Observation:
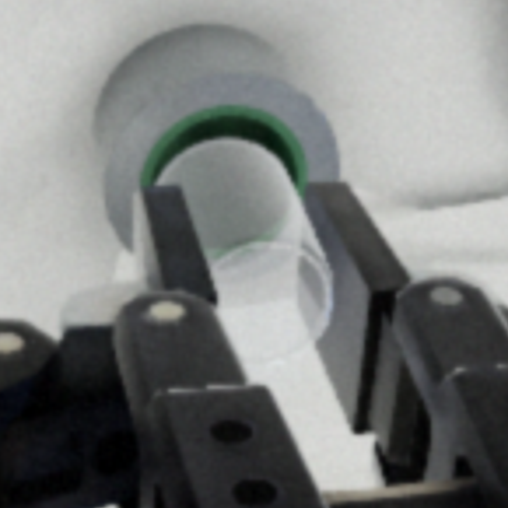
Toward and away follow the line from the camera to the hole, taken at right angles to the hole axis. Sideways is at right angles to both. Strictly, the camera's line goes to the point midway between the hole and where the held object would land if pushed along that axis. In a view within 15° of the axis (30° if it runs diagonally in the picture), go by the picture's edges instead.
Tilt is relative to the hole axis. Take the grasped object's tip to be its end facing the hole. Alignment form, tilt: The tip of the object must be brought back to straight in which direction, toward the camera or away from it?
The tip must be brought back 5° toward the camera.
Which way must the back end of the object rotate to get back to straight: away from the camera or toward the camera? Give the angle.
Away from the camera, 5°
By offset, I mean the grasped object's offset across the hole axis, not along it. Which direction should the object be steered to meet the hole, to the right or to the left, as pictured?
It should be steered to the right.
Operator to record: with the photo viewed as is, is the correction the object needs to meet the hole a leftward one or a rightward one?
Rightward
